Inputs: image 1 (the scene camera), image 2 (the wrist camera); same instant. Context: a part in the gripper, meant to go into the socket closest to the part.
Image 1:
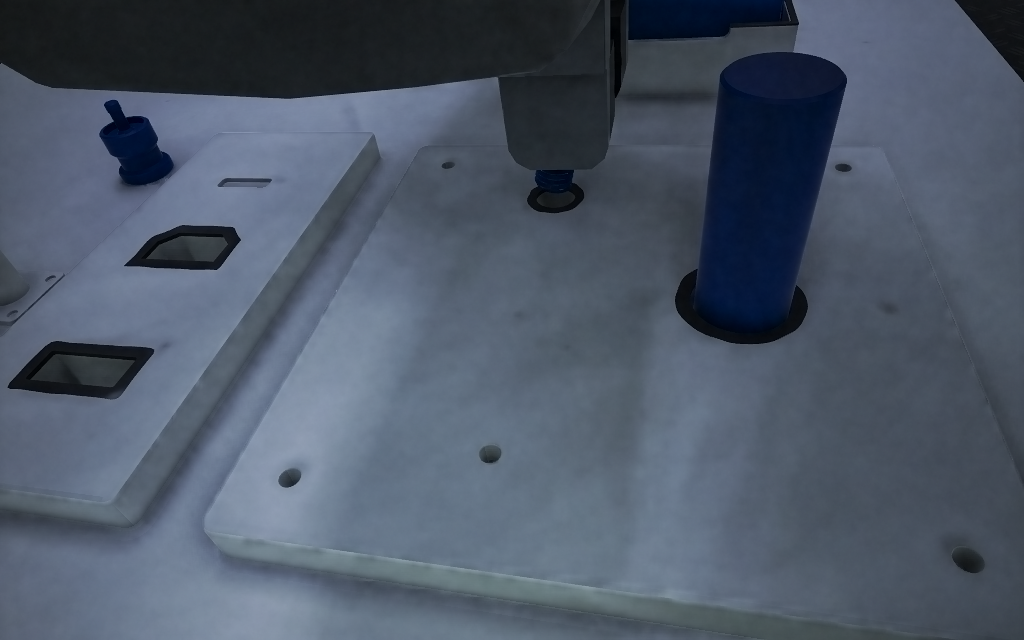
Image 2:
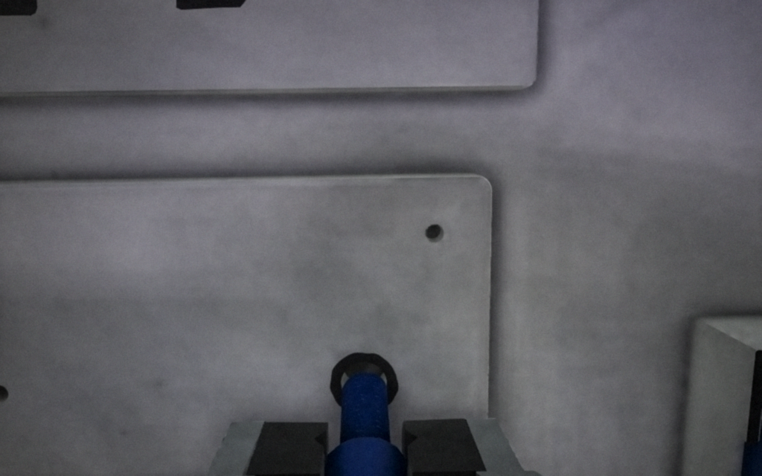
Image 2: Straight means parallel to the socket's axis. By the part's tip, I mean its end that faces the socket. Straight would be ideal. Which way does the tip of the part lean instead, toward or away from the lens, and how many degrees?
Toward the lens, 11°

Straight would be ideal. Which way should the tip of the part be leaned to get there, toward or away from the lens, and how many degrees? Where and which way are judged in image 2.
Away from the lens, 11°
